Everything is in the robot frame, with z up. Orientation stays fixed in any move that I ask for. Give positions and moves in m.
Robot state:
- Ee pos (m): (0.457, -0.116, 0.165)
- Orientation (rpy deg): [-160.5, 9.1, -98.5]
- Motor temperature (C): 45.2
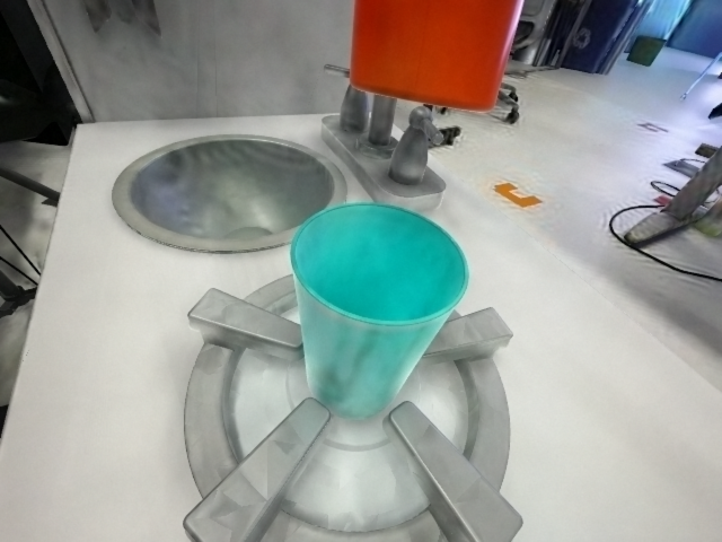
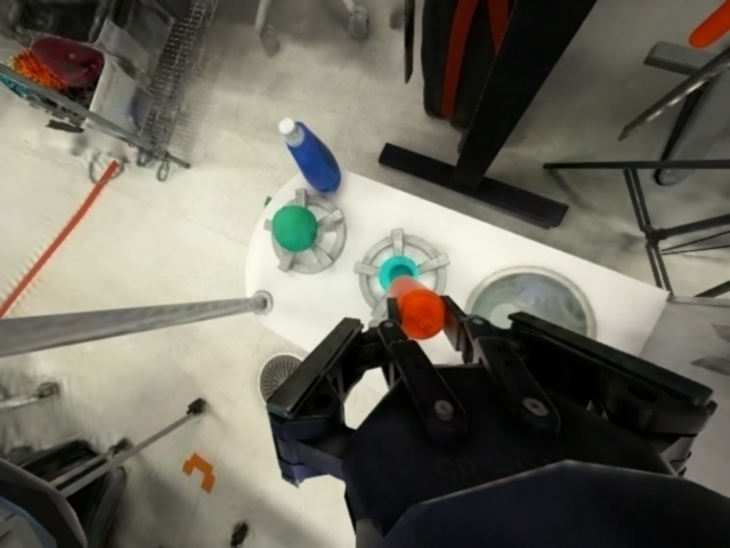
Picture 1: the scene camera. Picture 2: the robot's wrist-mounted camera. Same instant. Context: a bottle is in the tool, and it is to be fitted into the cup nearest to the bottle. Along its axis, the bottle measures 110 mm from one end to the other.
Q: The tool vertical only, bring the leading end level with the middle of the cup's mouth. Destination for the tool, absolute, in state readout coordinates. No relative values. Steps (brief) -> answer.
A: Now at (0.457, -0.116, 0.165)
Move by (0.000, 0.000, -0.033)
x: 0.457 + 0.000 = 0.457
y: -0.116 + 0.000 = -0.116
z: 0.165 - 0.033 = 0.132
Answer: (0.457, -0.116, 0.132)
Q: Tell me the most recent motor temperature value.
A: 45.2 C
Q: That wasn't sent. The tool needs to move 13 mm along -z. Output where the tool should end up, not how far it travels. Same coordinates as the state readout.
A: (0.457, -0.116, 0.152)
